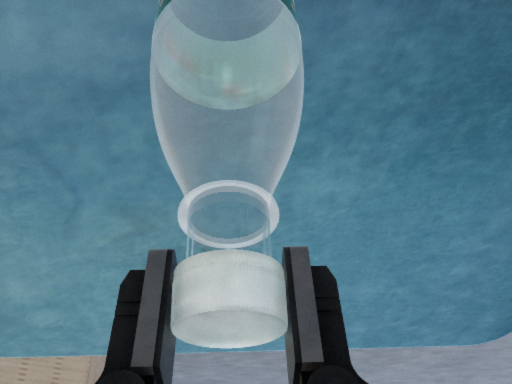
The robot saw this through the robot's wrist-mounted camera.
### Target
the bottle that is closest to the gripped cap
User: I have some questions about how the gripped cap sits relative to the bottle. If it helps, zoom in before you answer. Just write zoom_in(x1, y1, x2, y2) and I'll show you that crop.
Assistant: zoom_in(150, 200, 330, 380)
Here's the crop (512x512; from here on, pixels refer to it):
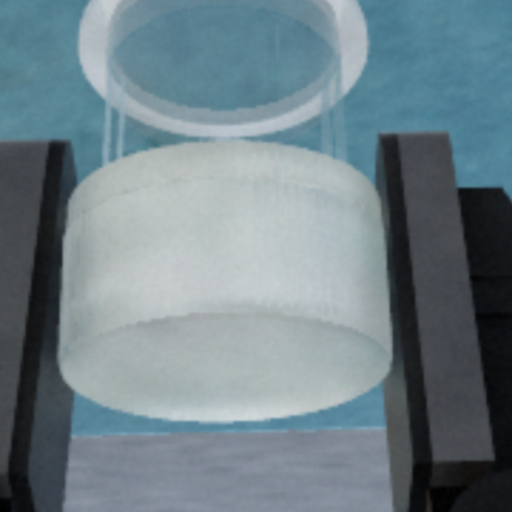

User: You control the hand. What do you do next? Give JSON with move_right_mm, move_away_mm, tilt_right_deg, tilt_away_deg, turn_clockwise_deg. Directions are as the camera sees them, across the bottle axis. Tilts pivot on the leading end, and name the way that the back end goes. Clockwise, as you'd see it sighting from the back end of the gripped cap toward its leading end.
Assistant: {"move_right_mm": 0.0, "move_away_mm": 1.8, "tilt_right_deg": 0, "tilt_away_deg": -10, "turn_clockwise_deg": 0}
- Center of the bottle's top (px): [224, 182]
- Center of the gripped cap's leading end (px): [224, 208]
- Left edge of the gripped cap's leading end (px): [68, 211]
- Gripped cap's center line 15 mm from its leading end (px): [226, 357]
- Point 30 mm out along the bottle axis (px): [225, 462]
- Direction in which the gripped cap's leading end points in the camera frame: [-0.03, -0.84, 0.53]
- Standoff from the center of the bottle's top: 4 mm
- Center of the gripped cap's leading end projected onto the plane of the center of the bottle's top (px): [224, 171]
